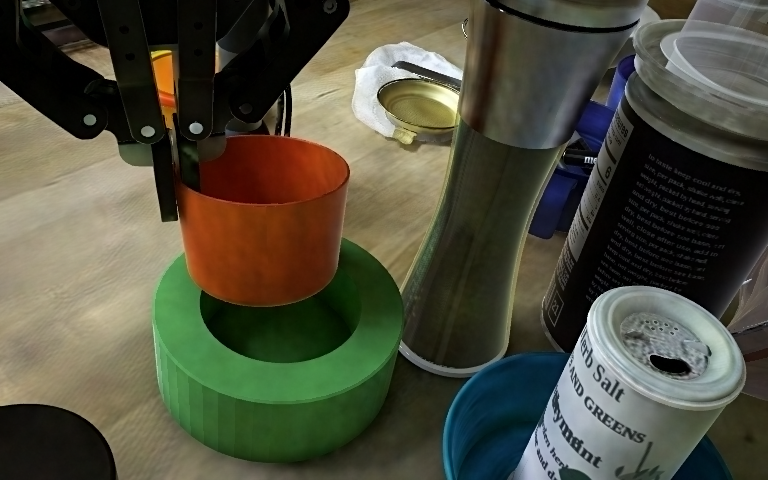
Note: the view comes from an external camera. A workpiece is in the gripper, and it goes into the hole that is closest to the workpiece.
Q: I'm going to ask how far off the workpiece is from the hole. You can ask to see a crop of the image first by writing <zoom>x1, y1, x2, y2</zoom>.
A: <zoom>110, 90, 460, 440</zoom>
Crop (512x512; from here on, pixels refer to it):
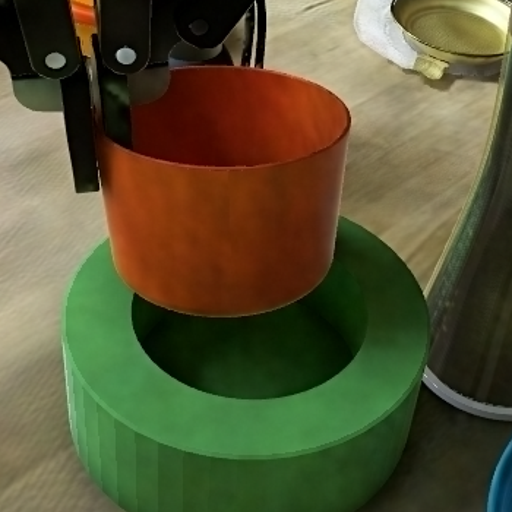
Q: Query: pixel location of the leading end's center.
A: (225, 263)
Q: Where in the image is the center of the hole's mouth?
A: (252, 308)
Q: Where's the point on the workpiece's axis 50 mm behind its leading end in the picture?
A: (224, 113)
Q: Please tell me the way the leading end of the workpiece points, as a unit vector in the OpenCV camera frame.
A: [-0.08, 0.87, 0.49]
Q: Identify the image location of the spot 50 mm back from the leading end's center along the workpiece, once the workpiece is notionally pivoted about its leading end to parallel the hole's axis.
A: (232, 131)
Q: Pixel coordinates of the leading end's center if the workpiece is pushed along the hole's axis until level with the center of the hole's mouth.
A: (224, 276)
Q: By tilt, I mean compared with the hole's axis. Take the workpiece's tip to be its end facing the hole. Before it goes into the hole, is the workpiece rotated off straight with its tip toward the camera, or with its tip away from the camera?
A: It's rotated with its tip toward the camera.
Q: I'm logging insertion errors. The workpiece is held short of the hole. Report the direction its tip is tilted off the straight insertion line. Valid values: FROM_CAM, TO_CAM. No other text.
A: TO_CAM
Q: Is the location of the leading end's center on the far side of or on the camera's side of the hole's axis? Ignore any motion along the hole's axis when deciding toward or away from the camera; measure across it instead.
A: Far side
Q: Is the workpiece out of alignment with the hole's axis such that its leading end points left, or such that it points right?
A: Right
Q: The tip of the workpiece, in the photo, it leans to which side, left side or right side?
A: right
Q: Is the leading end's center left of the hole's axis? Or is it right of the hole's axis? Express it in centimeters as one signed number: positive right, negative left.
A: -0.91
